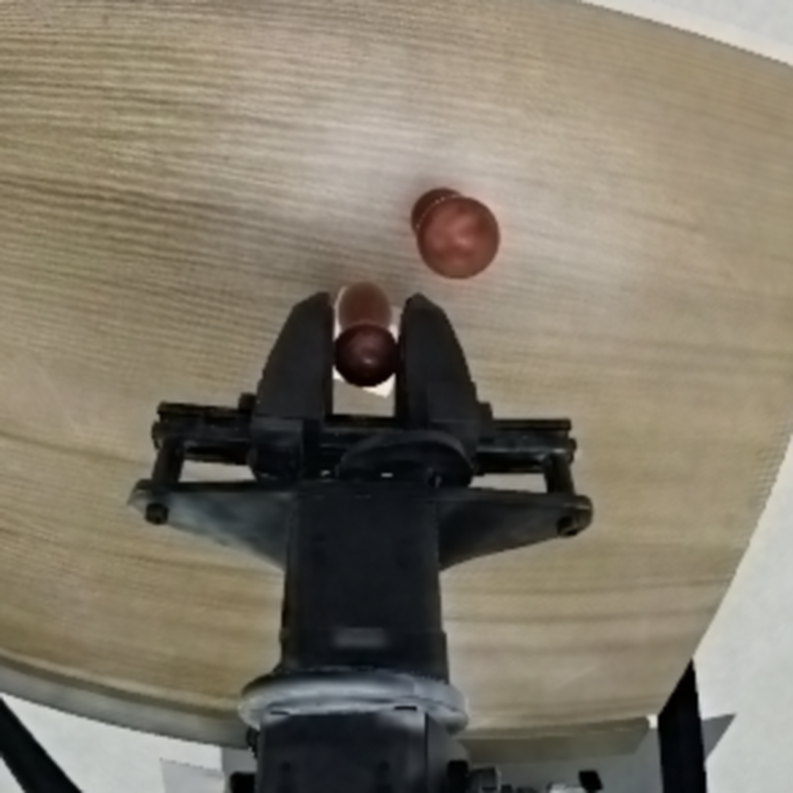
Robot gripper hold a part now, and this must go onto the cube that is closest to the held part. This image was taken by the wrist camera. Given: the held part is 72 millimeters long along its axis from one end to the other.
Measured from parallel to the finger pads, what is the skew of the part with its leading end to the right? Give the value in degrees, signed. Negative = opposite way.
0

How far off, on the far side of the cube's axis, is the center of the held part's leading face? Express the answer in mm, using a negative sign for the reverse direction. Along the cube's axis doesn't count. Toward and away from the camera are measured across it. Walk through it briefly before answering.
Leading end at [364, 302], cube at [365, 353]
Gap along the axis ≈ 1.2 mm
Pushed straight on, it lands at [364, 301]
Its miss has a component of 51.8 px nearer to the camera
Scale that way ≈ 2.57 px/mm
Offset = 51.8 / 2.57 = 20.2 mm
So: -20.2

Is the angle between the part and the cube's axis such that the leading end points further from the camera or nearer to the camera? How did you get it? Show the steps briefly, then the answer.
Leading end at [364, 302]
50 mm back along its center line: [365, 340]
If it were straight, that would be at [367, 348]
The difference has a component of 7.9 px nearer to the camera
At about 3.23 px/mm, that's 7.9 / 3.23 = 2.4 mm
Its back end leans asin(2.4 / 50) = 3° that way, so its leading end points further from the camera
So: Further
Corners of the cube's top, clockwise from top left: [343, 304], [417, 334], [387, 399], [314, 371]
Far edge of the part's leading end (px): [365, 324]
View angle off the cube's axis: 20 degrees
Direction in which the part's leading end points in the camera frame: [-0.06, -0.15, 0.99]
